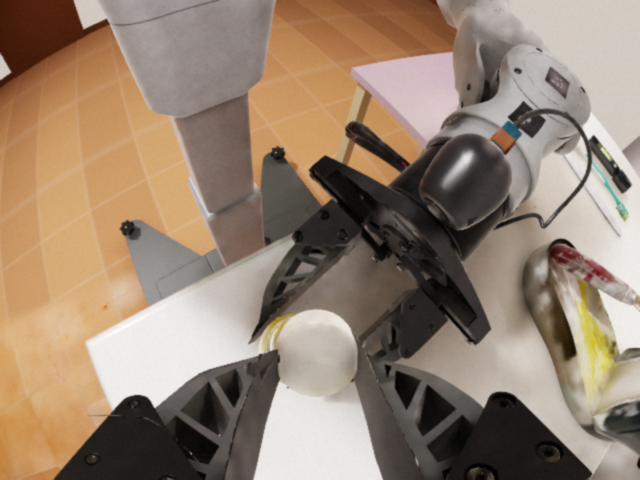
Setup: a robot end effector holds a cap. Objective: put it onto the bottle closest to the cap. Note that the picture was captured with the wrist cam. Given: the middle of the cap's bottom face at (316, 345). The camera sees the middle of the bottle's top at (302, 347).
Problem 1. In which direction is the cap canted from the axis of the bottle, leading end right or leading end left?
right
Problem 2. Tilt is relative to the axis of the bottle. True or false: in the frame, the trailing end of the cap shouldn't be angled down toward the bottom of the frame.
True
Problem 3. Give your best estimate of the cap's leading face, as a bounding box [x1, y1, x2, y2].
[277, 309, 354, 379]
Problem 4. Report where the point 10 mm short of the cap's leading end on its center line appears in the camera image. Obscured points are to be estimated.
(316, 355)
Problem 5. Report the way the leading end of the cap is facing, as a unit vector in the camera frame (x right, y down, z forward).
[-0.03, -0.01, 1.00]
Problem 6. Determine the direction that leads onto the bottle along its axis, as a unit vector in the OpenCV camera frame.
[-0.13, 0.39, 0.91]
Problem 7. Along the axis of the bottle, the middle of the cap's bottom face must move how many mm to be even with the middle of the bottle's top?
Unclear from nearly end-on: about 4 to 19 mm. A side view would help.
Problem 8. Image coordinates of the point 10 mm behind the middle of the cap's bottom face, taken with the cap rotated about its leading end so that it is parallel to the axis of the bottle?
(319, 344)
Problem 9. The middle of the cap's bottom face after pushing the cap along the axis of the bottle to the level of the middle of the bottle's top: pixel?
(312, 347)
